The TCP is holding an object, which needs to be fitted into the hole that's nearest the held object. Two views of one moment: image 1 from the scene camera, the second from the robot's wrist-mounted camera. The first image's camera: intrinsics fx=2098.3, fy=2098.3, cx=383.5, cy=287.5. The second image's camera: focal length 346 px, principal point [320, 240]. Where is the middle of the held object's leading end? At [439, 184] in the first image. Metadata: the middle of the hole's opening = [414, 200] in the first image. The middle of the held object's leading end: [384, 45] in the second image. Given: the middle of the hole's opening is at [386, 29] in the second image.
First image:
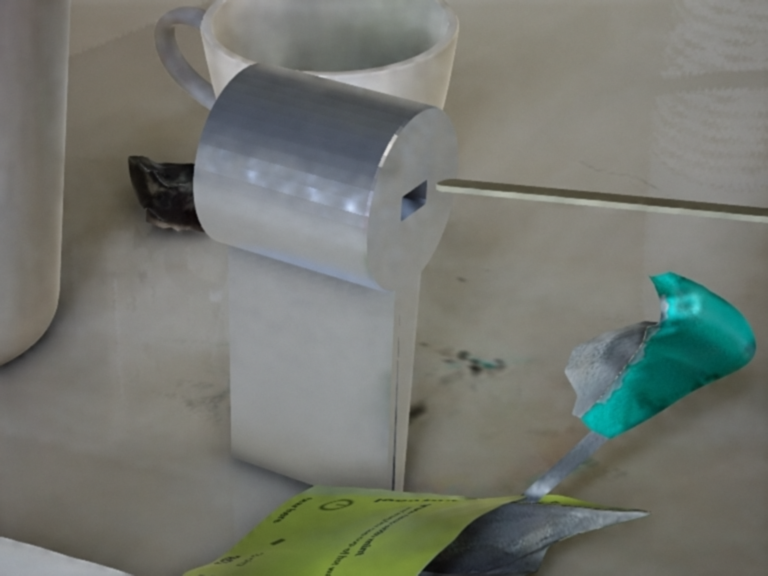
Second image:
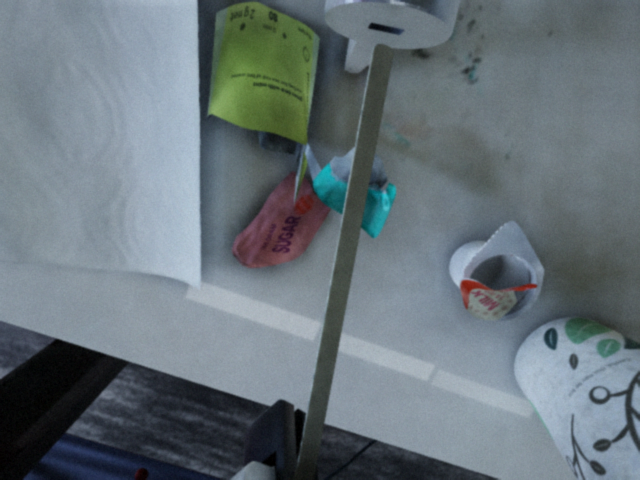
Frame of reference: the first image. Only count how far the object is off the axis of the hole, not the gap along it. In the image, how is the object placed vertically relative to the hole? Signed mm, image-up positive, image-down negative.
+4.2 mm
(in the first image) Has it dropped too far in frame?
No
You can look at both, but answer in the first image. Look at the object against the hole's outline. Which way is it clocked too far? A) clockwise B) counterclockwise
A
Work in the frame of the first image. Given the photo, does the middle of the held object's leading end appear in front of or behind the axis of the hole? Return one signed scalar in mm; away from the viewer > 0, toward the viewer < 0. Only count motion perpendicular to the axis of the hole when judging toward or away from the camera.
-2.9
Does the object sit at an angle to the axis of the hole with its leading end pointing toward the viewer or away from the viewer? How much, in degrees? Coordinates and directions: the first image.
Away, 6°
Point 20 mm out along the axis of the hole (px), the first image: [507, 226]
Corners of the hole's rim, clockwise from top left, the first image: [401, 197], [427, 179], [425, 203], [400, 222]
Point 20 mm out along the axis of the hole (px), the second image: [371, 102]
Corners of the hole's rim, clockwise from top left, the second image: [371, 22], [405, 29], [400, 35], [367, 28]
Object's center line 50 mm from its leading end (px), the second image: [351, 223]
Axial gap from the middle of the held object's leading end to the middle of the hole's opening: 5.6 mm
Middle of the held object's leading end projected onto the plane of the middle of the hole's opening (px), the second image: [388, 22]
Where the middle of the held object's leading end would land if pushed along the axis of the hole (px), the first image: [413, 177]
